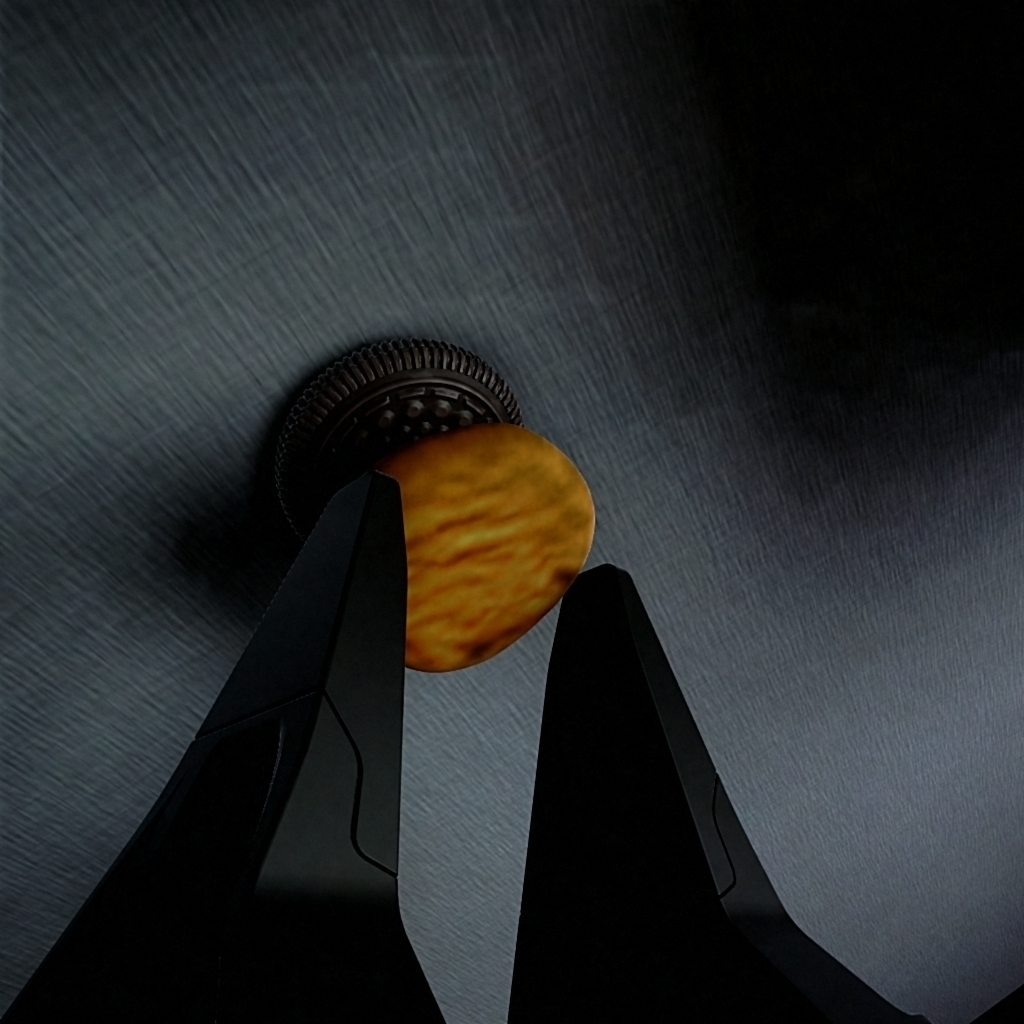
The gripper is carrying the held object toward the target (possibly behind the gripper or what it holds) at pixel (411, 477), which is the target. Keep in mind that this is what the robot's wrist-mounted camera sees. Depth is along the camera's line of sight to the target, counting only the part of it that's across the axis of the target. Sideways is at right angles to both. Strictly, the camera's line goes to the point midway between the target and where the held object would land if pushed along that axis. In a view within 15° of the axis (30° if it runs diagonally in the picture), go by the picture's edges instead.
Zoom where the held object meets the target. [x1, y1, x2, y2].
[260, 260, 750, 750]
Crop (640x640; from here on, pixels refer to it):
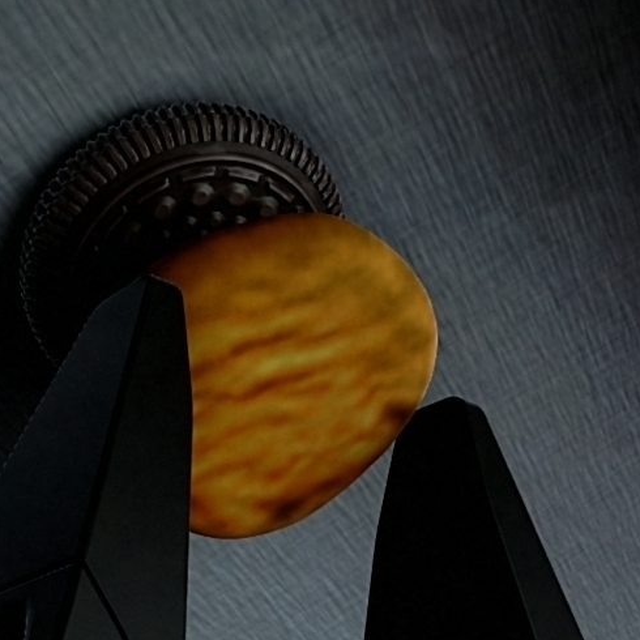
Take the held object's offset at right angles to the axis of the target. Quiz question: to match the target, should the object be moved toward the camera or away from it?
Toward it
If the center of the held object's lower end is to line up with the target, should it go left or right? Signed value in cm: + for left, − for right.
0.04
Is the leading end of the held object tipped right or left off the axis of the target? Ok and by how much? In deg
1 degree left
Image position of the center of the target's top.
(197, 284)
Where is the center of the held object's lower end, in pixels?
(255, 370)
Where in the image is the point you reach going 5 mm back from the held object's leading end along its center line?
(271, 393)
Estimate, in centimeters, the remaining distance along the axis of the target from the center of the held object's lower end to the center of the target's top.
1.71 cm
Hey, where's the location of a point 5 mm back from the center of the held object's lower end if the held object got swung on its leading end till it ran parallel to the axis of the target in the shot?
(270, 394)
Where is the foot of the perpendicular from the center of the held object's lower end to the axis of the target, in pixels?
(243, 357)
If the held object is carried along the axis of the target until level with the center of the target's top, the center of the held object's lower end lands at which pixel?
(208, 297)
